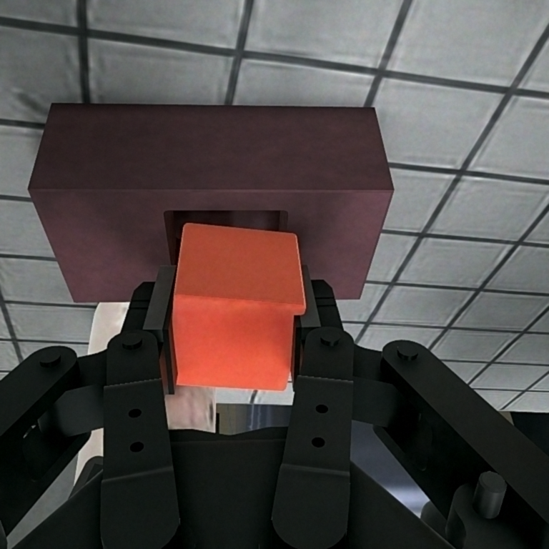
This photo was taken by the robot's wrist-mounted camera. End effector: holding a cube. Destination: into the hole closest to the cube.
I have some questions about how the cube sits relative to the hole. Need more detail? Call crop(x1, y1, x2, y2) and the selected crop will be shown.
crop(50, 100, 360, 410)
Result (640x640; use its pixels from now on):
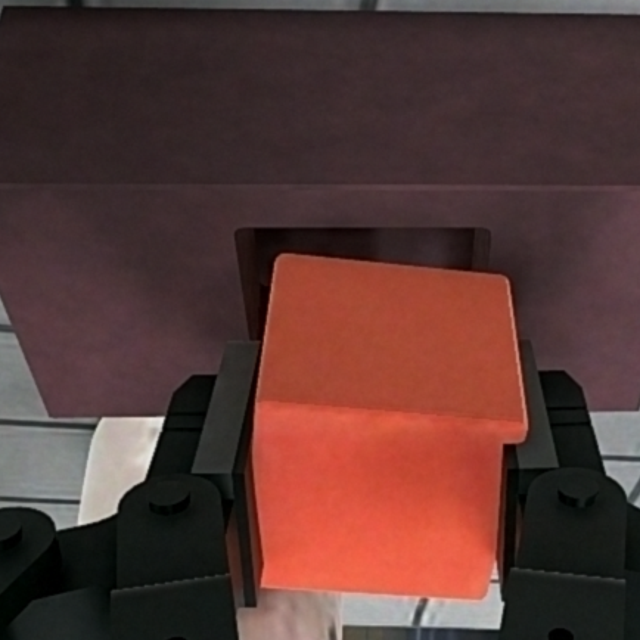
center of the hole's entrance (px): [365, 308]
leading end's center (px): [382, 353]
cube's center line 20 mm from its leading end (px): [380, 438]
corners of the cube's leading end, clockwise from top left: [276, 248], [510, 272], [474, 444], [264, 427]
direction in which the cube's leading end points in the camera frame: [-0.05, -0.62, 0.78]
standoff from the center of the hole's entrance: 9.6 mm
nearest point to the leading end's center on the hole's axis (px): [365, 355]
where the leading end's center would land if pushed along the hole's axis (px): [381, 306]

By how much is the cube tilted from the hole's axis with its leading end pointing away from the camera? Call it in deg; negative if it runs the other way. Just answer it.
15.6

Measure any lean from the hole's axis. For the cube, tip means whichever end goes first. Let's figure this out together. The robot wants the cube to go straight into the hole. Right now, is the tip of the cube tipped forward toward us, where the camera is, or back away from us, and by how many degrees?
Back away from us, 15.6 degrees.

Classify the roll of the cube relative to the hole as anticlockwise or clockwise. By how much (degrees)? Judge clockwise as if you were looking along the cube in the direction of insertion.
clockwise, 6.2 degrees

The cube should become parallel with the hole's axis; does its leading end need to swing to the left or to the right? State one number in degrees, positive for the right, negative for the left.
-1.0

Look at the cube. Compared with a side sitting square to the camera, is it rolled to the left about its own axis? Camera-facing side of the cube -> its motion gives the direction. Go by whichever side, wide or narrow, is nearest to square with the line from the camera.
no

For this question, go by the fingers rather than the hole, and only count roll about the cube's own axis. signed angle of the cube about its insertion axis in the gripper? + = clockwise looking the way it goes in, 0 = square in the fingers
+7.3°

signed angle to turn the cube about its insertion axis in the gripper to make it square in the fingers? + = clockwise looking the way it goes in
-7.3°
